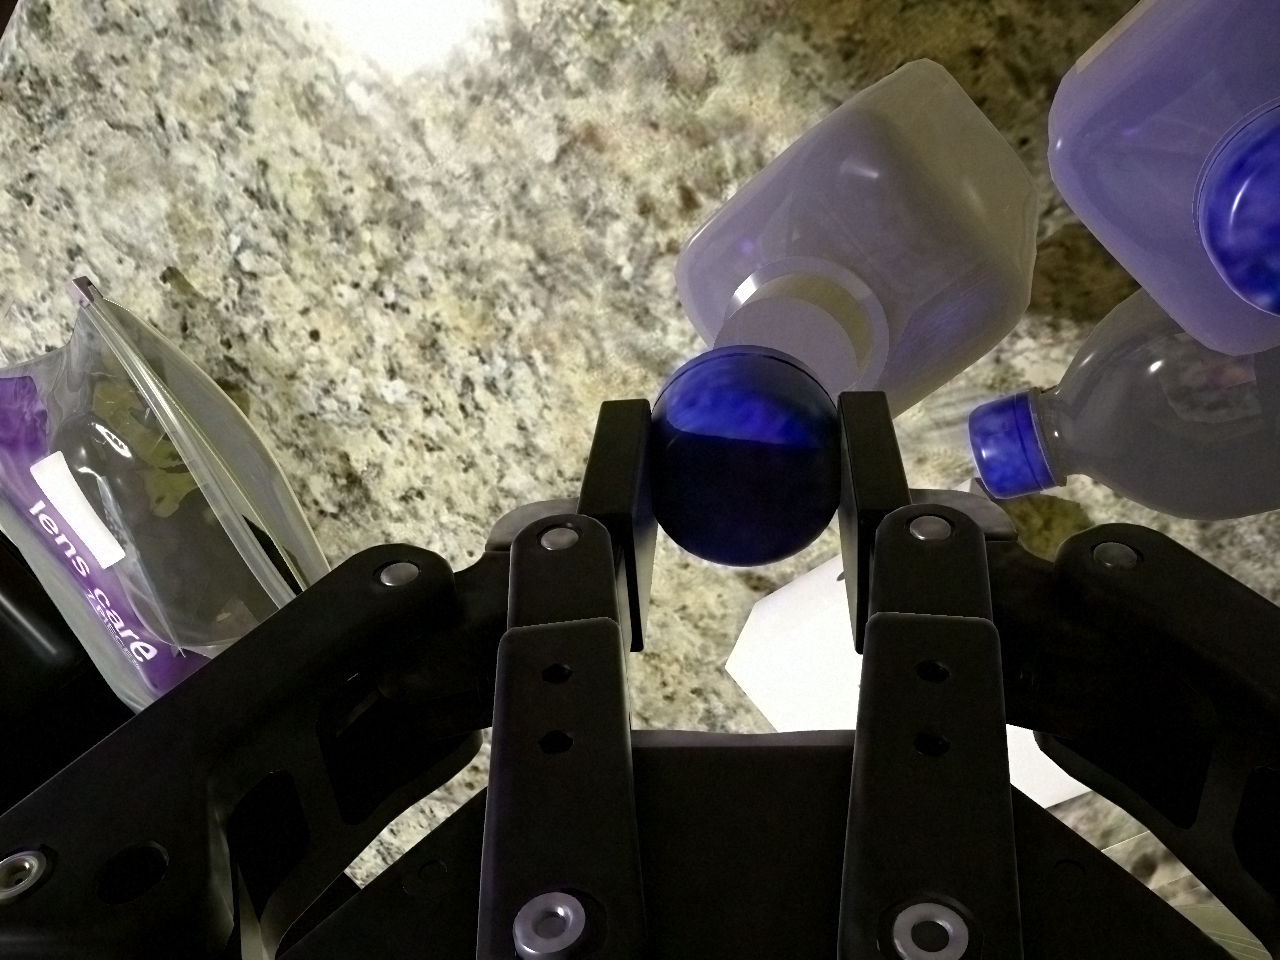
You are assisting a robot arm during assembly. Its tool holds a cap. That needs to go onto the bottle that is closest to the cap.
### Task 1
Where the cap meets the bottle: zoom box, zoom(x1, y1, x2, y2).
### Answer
zoom(590, 270, 930, 610)
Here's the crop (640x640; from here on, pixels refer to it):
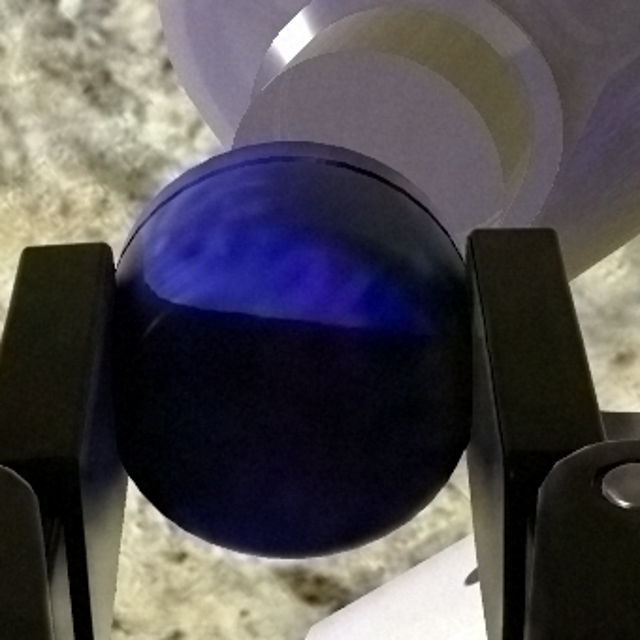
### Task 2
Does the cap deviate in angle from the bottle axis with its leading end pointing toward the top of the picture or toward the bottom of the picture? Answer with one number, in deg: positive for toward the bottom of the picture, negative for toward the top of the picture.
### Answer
-4.8
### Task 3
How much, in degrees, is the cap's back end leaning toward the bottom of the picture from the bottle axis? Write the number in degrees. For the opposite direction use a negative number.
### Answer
4.8
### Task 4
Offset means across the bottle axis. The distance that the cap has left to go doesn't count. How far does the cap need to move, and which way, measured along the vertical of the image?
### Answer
4 mm toward the top
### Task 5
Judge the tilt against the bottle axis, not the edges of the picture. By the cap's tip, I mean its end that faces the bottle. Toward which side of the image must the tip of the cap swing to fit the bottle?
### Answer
Right
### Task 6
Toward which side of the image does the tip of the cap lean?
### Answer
Left
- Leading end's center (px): [289, 304]
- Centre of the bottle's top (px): [363, 186]
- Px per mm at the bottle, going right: 10.6
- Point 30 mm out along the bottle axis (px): [280, 307]
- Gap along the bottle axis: 1.9 cm
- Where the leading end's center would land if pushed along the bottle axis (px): [340, 228]
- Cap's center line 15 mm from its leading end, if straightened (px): [242, 374]
